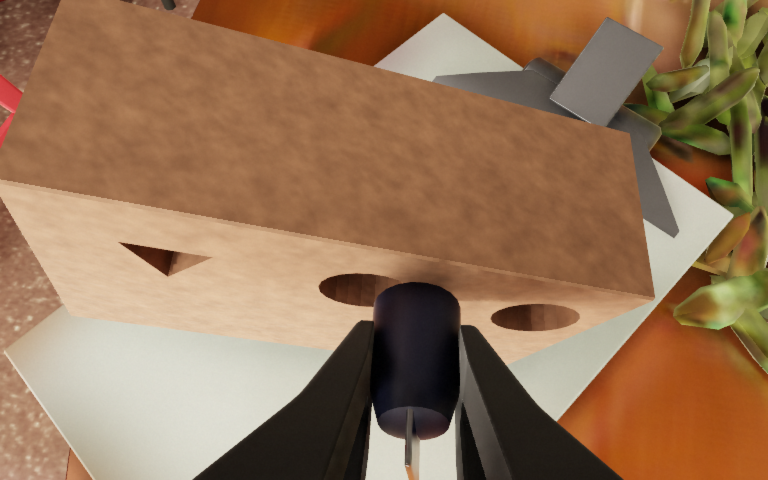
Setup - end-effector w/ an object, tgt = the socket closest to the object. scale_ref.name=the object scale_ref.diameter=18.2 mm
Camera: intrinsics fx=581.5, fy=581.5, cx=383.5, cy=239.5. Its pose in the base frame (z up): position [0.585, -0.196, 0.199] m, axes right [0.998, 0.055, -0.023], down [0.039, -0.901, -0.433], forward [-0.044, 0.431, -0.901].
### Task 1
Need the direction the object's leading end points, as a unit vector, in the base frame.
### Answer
[0.00, 0.95, -0.32]

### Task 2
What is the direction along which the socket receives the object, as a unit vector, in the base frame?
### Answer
[0.00, 1.00, 0.00]

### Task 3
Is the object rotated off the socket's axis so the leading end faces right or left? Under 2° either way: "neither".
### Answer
neither

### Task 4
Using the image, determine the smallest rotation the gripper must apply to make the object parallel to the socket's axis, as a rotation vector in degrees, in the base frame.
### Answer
[19, 0, 0]

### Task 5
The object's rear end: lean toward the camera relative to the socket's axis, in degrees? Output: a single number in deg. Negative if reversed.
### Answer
19

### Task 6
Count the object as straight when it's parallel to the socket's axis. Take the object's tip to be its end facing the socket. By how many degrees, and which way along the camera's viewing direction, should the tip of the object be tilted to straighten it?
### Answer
19° toward the camera

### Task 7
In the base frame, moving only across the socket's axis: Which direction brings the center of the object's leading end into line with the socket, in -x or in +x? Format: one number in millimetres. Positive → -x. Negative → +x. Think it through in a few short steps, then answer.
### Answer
Move right ≈ -11.1 mm, along [1.00, 0.00, -0.03]
Move away from the camera ≈ 0.6 mm, along [-0.03, 0.00, -1.00]
x: -11.1 × 1.0 + 0.6 × -0.03 = -11.1 mm
Answer: 11.1

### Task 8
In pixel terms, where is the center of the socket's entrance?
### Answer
(365, 291)

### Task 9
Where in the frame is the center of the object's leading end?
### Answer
(416, 310)

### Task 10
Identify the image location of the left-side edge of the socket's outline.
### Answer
(318, 288)

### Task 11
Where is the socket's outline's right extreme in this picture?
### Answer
(412, 293)

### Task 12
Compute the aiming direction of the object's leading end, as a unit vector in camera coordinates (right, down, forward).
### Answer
[0.06, -0.72, 0.70]

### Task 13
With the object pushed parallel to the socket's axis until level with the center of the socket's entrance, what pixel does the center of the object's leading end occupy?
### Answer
(417, 293)
